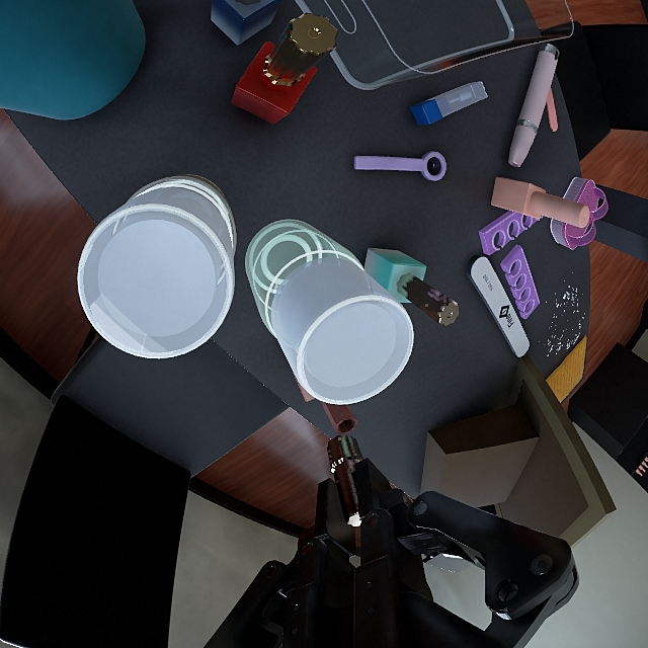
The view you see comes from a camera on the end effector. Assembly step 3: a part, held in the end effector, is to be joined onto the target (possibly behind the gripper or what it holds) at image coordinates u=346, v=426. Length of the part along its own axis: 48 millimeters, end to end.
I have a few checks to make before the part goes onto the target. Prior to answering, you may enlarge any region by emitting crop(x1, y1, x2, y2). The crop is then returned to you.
crop(270, 390, 410, 530)
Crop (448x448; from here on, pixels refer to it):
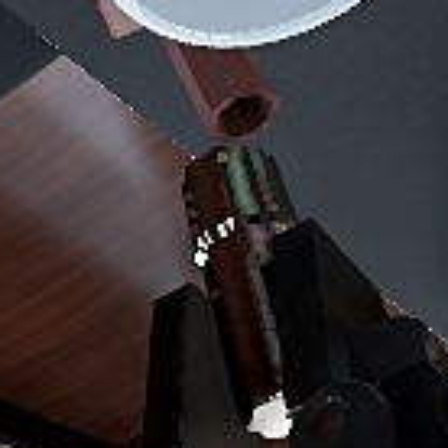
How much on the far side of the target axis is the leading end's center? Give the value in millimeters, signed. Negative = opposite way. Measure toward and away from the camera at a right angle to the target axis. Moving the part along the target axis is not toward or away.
6
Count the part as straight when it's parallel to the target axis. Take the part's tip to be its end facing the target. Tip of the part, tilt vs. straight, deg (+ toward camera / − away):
-4°
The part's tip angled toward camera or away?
away
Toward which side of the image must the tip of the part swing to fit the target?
Left
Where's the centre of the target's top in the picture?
(244, 116)
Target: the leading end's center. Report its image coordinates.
(228, 175)
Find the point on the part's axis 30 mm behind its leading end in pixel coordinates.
(269, 316)
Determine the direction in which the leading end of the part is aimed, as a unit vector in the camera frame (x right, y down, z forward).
[-0.17, -0.45, 0.88]
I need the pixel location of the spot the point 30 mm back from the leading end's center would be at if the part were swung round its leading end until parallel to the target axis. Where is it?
(298, 311)
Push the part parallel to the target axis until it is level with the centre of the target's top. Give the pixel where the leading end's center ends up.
(217, 153)
